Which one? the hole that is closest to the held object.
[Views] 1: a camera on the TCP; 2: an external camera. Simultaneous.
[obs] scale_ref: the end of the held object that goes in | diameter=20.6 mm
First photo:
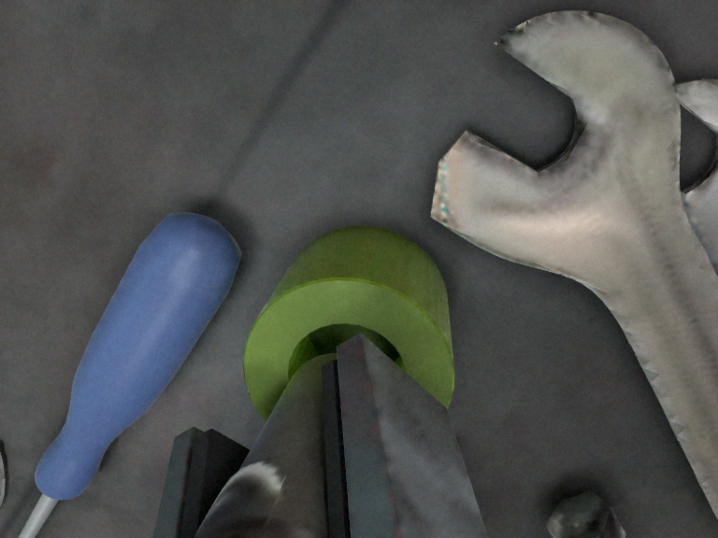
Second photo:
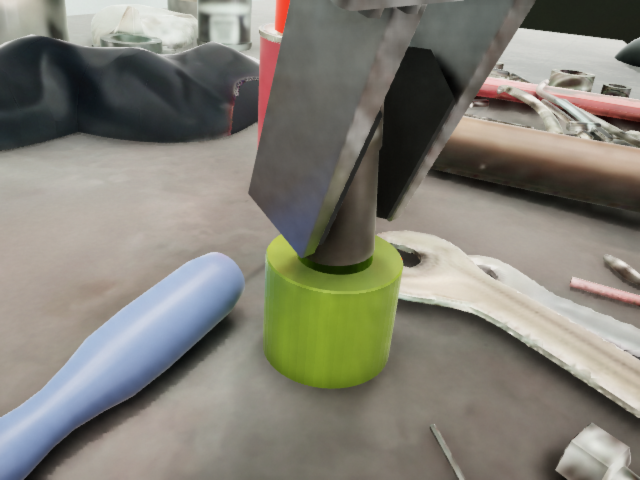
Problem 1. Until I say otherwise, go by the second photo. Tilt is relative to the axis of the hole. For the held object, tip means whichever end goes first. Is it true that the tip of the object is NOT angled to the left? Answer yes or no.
yes
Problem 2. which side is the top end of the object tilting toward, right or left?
left
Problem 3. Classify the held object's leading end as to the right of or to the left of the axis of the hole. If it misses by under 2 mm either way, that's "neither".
neither
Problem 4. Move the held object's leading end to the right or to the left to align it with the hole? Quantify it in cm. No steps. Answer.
0.0 cm
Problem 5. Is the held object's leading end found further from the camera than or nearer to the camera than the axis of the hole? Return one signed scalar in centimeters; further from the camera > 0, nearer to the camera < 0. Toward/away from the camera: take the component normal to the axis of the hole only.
-0.3
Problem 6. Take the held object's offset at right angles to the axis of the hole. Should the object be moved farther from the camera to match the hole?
Yes
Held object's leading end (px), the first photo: (342, 405)
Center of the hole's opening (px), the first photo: (346, 377)
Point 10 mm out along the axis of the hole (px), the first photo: (338, 409)
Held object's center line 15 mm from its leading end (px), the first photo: (322, 458)
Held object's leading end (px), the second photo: (337, 247)
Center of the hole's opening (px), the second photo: (334, 254)
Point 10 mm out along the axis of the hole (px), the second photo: (338, 222)
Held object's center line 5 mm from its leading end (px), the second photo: (337, 231)
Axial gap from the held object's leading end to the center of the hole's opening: 0.4 cm
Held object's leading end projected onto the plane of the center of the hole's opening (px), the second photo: (335, 260)
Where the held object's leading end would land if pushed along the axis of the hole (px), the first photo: (345, 392)
